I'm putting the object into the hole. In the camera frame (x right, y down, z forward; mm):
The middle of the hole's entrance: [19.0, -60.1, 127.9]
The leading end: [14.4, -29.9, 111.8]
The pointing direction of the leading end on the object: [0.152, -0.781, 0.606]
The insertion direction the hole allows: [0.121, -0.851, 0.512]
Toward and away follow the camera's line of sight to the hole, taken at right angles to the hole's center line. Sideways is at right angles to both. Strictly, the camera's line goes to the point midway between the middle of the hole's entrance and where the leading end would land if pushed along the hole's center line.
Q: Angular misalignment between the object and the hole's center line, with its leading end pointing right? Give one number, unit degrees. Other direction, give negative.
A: 1.5

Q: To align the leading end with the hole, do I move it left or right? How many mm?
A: 0.5 mm right

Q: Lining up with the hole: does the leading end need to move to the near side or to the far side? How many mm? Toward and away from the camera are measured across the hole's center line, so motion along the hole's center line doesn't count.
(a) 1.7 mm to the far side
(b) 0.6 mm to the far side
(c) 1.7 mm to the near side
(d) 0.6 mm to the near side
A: c

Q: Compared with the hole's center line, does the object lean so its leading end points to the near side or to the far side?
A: Far side
